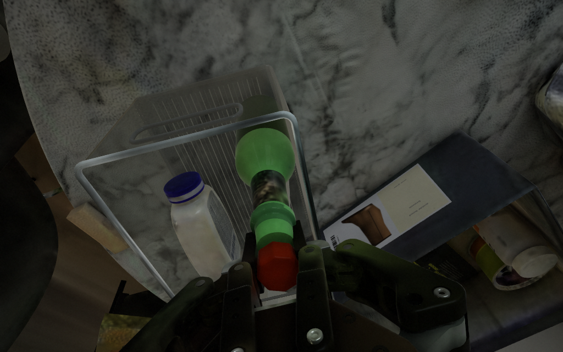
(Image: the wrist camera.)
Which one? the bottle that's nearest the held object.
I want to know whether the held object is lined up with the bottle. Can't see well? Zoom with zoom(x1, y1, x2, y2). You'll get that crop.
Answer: zoom(240, 180, 340, 280)
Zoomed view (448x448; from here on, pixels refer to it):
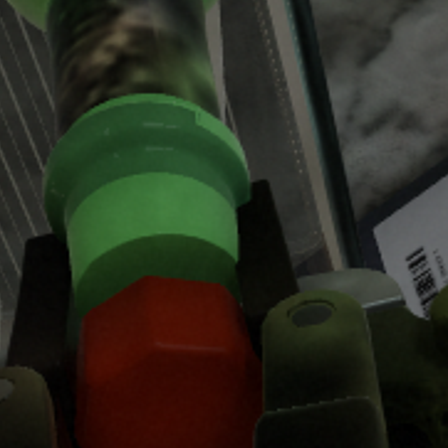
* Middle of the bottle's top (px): [160, 294]
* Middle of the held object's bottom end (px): [169, 356]
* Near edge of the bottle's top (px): [153, 234]
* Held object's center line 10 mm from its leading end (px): [175, 407]
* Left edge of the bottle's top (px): [74, 306]
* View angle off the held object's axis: 36 degrees
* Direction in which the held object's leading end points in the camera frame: [-0.08, -0.35, 0.93]
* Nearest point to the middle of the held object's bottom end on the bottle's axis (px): [165, 334]
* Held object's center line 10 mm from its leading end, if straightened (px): [177, 423]
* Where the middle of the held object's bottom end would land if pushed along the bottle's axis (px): [164, 317]

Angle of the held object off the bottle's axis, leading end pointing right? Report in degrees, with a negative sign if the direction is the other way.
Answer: 0

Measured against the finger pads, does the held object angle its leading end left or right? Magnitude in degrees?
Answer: 0 degrees

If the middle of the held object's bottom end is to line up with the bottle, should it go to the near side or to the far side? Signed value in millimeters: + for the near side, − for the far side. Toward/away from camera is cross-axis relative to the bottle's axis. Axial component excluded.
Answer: 4.3

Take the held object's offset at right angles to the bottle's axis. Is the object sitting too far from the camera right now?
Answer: Yes

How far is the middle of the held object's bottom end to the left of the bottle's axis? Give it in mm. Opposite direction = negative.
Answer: -0.2

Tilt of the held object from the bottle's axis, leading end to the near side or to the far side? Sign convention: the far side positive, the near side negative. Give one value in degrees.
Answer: 15

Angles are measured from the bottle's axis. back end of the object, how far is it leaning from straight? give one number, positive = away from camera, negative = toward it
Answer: -15°
